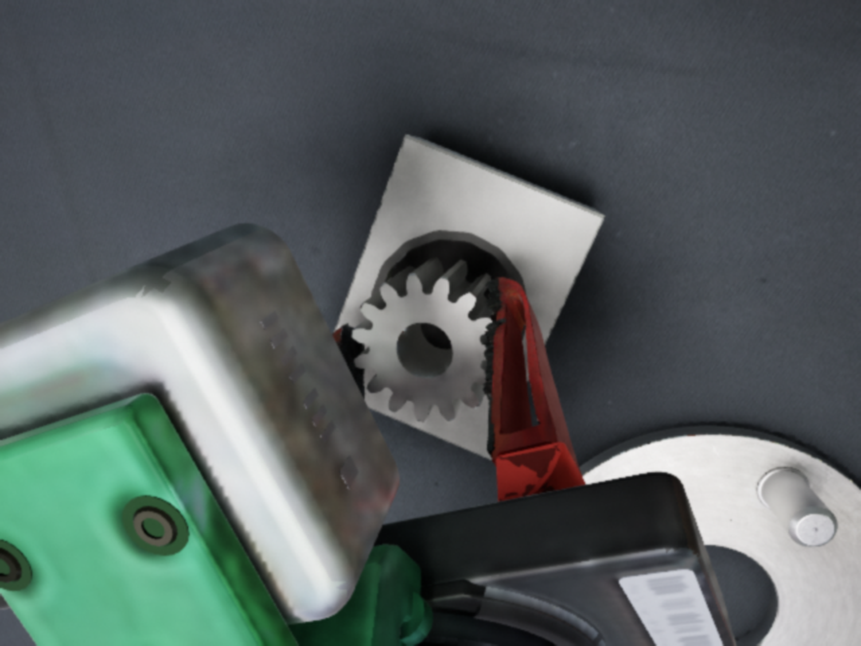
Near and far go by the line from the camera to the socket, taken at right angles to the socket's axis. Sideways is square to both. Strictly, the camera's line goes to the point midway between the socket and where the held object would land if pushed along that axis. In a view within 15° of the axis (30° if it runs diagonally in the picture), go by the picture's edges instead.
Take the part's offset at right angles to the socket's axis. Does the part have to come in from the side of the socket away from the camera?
Yes
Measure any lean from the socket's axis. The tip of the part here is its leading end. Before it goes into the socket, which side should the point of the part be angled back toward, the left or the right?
It should be angled back toward the left.
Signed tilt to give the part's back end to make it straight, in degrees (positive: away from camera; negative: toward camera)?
-4°
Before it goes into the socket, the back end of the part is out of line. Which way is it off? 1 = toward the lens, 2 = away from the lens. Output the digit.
2
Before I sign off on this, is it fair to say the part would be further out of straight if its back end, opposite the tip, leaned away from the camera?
Yes
